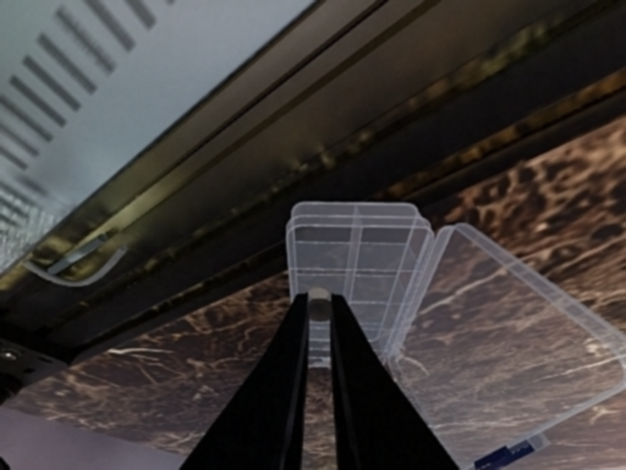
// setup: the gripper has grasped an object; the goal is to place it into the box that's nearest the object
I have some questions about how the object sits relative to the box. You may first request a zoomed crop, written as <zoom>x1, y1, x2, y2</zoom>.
<zoom>240, 230, 390, 380</zoom>
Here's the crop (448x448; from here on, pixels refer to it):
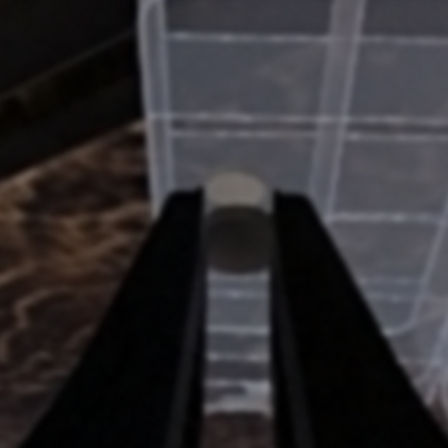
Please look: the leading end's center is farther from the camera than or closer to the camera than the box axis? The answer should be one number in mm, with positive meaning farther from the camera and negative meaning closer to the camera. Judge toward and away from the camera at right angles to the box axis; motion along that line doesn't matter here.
-8.4
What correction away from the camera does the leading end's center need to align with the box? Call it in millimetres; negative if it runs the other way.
8.4
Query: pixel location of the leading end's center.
(238, 226)
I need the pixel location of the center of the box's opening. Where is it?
(243, 170)
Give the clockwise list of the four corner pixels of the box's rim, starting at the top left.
(150, 117), (340, 121), (326, 217), (157, 213)
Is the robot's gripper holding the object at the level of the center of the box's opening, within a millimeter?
no
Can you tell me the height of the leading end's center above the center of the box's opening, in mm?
17.3
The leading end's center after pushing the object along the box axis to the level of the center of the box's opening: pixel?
(238, 135)
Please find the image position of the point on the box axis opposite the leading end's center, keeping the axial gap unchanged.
(244, 261)
